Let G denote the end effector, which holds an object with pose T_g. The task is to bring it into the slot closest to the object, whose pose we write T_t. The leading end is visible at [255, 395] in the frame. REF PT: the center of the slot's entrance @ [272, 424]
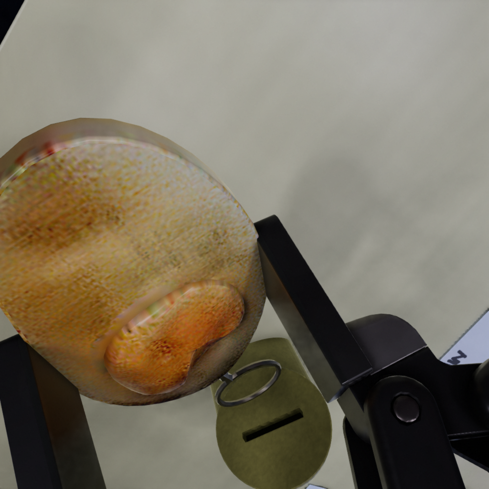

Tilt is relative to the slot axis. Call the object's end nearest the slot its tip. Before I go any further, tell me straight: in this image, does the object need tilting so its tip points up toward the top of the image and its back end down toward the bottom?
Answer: Yes
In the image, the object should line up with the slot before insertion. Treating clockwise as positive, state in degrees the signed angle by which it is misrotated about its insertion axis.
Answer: -6°
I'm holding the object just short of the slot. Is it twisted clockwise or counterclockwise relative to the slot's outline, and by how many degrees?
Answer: Counterclockwise, 6 degrees.
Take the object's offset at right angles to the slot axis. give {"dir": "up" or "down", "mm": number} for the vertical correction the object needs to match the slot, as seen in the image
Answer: {"dir": "down", "mm": 5.9}
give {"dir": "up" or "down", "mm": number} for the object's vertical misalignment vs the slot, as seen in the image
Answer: {"dir": "up", "mm": 5.9}
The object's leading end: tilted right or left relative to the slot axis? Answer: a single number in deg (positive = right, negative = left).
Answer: 4
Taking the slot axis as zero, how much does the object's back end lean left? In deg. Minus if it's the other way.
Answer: 4
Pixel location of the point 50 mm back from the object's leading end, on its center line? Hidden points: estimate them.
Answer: [222, 338]
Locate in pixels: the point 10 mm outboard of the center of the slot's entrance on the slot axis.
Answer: [270, 421]
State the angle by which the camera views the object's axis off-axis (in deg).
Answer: 21 degrees
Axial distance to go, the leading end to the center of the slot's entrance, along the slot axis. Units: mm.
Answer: Hard to tell from nearly end-on: probably 15 to 36 mm. A side view would help.
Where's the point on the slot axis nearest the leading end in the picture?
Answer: [264, 412]
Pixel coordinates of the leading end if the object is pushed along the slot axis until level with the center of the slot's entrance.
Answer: [264, 410]
